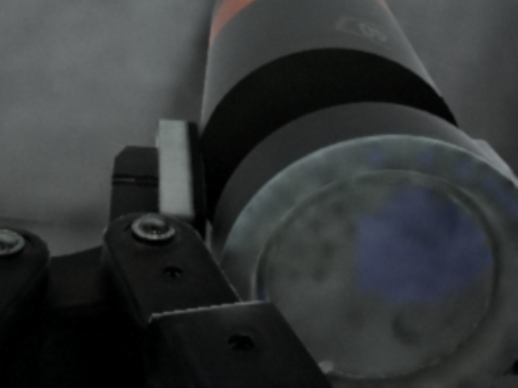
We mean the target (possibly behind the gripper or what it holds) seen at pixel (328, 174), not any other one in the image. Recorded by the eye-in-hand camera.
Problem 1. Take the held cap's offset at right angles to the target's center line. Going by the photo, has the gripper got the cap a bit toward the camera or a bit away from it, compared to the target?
A bit away from the camera, 3 mm.
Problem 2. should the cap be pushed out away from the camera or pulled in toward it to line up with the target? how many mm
pulled in toward the camera, 3 mm
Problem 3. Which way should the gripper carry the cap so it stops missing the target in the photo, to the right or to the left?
It should carry it to the left.
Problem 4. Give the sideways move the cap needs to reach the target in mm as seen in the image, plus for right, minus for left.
-2 mm
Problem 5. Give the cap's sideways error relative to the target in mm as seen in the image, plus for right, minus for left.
+2 mm
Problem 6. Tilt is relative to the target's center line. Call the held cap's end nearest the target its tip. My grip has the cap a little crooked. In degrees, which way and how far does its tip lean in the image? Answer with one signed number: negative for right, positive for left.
5.7°
